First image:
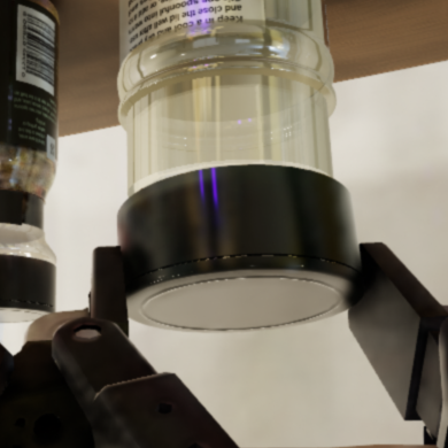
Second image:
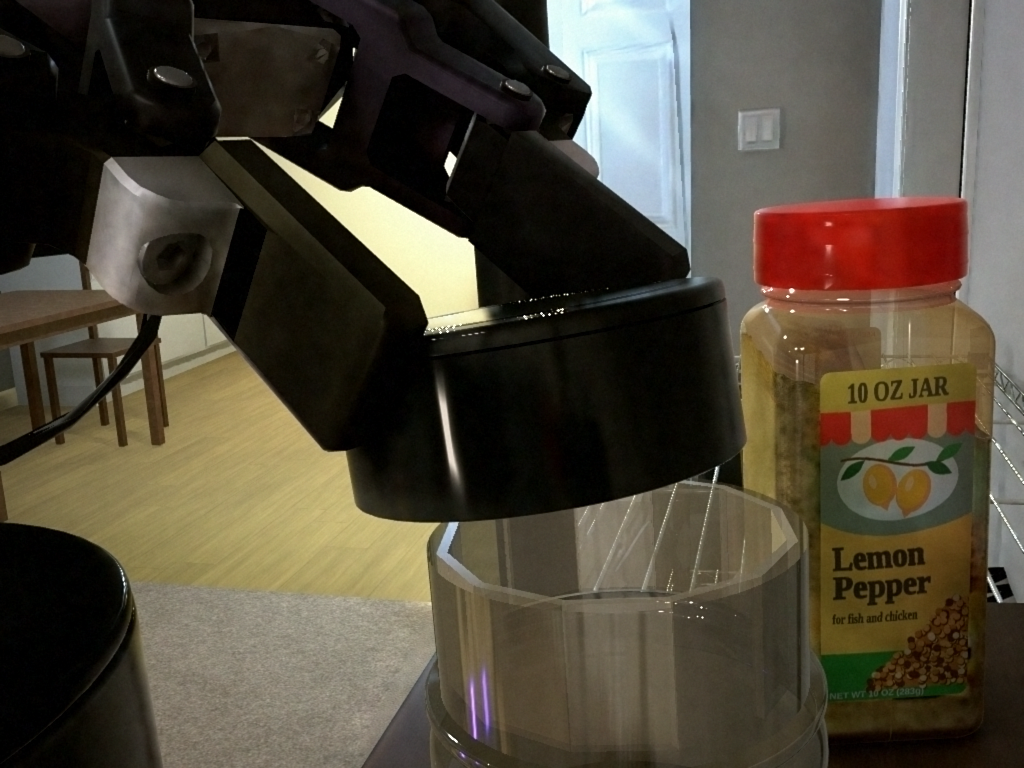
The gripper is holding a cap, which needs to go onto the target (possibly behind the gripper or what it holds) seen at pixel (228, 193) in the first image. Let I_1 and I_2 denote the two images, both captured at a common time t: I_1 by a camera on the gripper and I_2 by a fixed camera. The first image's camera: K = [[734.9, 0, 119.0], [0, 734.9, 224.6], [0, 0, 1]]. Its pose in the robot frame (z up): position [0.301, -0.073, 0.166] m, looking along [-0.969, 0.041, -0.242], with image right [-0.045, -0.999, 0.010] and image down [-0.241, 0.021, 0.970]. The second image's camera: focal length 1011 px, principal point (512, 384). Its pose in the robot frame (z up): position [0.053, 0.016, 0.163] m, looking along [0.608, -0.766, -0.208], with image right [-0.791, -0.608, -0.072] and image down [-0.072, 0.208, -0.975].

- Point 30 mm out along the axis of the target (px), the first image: (234, 313)
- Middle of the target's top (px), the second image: (613, 530)
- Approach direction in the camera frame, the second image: [0.07, 0.98, 0.21]
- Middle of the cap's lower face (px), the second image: (549, 465)
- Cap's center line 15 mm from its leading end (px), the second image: (531, 359)
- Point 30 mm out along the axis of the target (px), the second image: (601, 310)
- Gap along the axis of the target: 8 mm
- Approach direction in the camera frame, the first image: [-0.01, -0.97, 0.24]
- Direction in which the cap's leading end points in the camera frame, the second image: [0.17, 0.98, 0.12]
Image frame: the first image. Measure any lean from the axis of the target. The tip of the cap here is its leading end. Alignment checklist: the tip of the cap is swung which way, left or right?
left
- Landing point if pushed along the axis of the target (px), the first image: (230, 181)
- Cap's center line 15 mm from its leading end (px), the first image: (237, 275)
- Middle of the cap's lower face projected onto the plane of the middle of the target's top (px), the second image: (552, 520)
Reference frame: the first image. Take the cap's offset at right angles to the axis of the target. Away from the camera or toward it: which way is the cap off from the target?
toward
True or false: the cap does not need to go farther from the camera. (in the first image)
False
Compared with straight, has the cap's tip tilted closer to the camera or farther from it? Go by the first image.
Farther from the camera.
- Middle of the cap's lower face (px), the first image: (232, 214)
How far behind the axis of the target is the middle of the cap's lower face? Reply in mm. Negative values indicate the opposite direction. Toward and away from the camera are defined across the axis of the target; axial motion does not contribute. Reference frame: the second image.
5
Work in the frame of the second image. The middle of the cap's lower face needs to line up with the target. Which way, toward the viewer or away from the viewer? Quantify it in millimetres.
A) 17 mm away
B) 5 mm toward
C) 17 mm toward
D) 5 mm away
B
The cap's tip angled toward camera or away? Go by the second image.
toward
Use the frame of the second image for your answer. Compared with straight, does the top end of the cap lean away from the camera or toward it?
away
